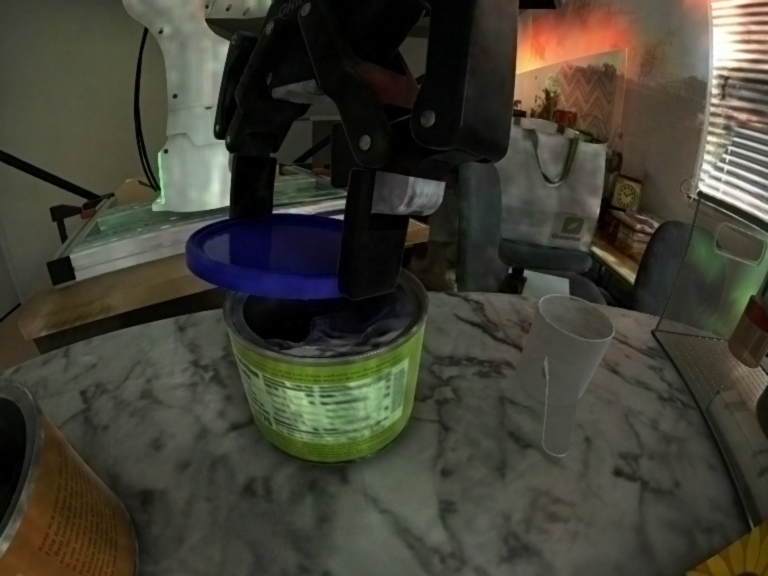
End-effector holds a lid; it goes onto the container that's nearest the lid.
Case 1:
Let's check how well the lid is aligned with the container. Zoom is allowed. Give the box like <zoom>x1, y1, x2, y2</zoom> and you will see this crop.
<zoom>100, 140, 510, 550</zoom>
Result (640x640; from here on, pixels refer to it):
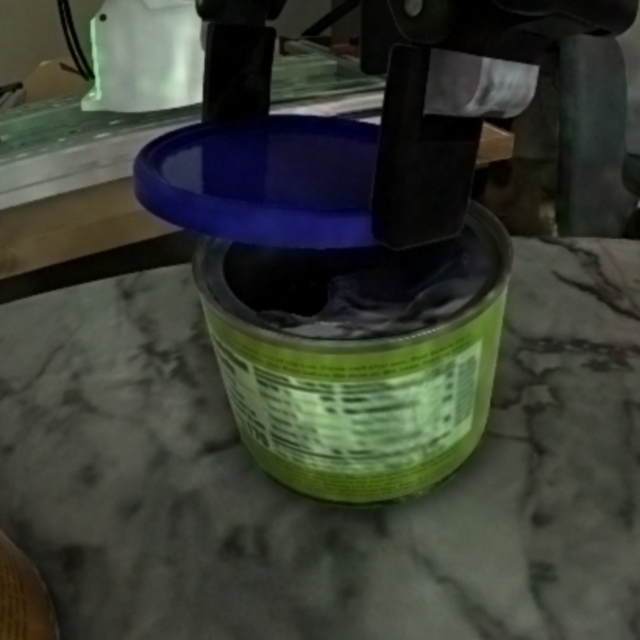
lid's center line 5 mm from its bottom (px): (303, 159)

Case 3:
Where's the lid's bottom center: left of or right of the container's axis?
left

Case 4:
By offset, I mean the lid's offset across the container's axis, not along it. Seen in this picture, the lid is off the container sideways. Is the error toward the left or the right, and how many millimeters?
Toward the left, 11.9 mm
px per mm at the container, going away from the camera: 1.9
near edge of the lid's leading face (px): (299, 253)
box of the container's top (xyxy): [192, 174, 513, 344]

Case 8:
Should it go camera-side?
Yes.

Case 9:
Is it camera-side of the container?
No.
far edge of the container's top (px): (343, 174)
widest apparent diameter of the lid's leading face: 335 px
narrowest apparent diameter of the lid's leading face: 114 px
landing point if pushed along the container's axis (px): (306, 224)
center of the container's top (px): (351, 236)
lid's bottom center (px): (302, 177)

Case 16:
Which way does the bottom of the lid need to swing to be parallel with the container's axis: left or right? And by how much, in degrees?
right, 6 degrees

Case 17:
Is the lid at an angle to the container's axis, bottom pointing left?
yes
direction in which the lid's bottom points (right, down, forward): [-0.14, 0.91, 0.39]

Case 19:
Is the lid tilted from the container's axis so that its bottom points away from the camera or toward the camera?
toward

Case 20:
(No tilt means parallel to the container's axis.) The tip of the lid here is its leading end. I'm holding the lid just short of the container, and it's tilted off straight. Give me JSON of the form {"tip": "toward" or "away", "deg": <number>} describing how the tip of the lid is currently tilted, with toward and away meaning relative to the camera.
{"tip": "toward", "deg": 5}
